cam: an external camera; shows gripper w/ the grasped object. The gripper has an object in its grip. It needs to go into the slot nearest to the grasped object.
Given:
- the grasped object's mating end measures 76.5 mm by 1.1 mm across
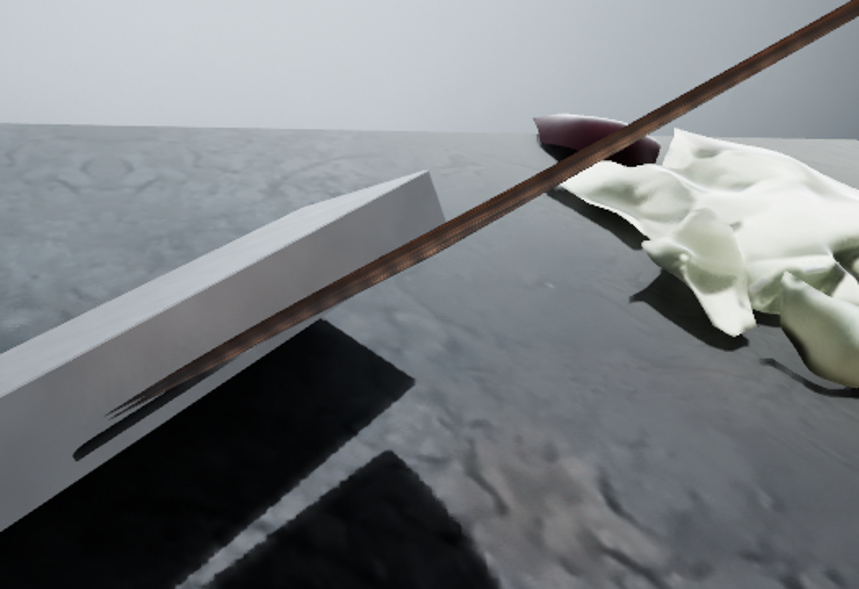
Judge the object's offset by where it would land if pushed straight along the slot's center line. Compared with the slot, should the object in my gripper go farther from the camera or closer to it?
It should go closer to the camera.
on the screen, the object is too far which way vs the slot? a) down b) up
b
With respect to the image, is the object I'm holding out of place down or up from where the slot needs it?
up
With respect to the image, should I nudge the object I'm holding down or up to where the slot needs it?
down
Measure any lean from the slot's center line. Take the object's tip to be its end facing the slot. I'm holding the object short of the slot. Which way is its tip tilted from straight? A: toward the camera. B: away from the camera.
B
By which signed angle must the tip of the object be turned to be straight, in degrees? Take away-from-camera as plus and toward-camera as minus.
-7°
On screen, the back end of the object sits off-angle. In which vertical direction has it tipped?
Up
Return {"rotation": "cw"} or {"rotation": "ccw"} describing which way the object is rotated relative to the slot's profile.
{"rotation": "cw"}
